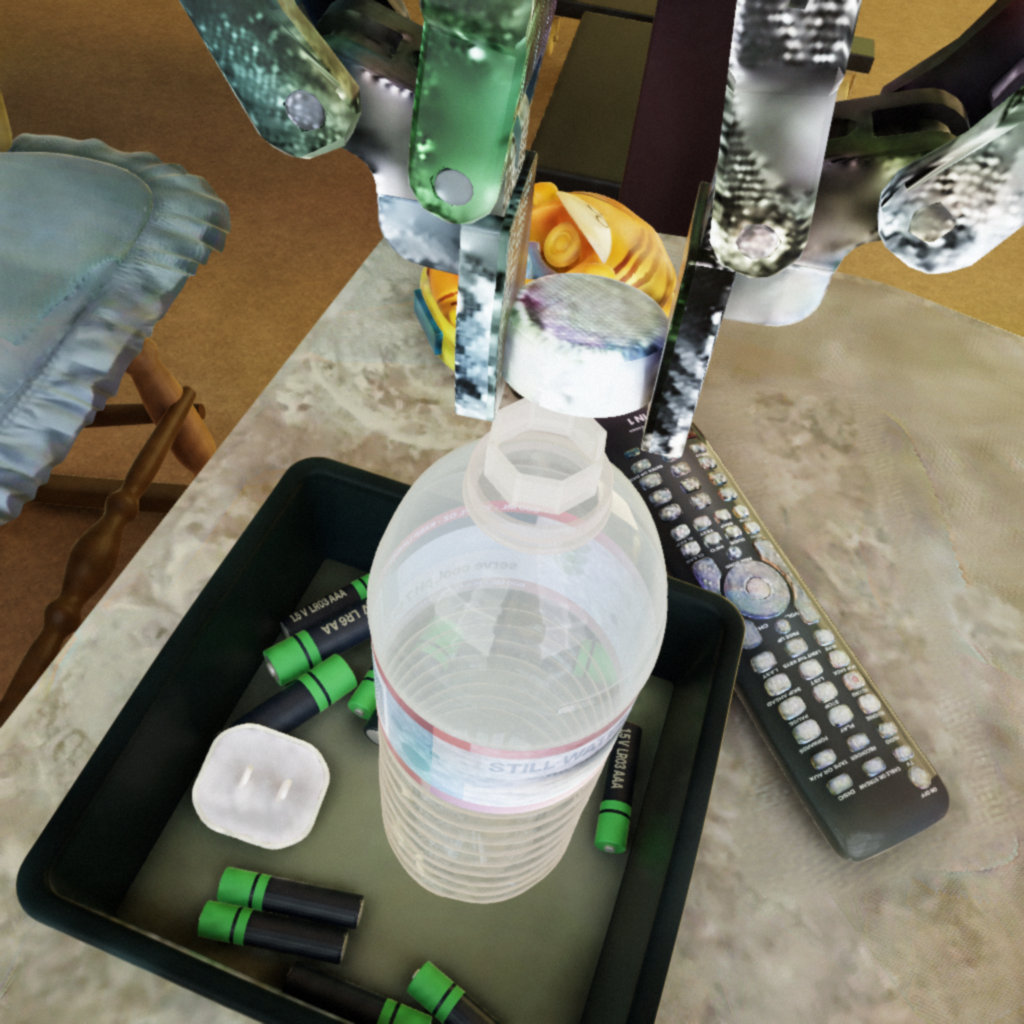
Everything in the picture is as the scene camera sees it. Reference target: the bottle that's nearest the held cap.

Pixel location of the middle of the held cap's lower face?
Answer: (579, 368)
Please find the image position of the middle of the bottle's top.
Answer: (547, 439)
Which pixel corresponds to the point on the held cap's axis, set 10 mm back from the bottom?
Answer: (589, 315)
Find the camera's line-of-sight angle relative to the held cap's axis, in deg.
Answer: 57.0
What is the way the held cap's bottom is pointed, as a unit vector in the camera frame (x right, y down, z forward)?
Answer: [-0.11, 0.73, 0.67]
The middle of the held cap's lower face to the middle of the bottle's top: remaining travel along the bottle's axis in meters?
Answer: 0.015 m
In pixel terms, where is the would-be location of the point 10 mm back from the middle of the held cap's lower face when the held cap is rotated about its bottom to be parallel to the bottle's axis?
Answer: (589, 322)
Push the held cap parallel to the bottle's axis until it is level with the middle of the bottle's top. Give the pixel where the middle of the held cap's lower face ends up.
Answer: (567, 428)
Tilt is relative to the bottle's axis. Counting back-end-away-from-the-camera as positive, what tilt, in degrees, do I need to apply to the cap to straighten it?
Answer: -10.6 degrees
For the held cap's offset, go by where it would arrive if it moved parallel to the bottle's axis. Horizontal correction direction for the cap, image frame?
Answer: left
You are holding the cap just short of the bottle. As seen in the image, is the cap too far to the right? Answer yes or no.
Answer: Yes
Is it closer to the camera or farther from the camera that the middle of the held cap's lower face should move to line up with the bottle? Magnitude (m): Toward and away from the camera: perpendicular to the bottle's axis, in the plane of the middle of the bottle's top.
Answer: 0.003 m closer
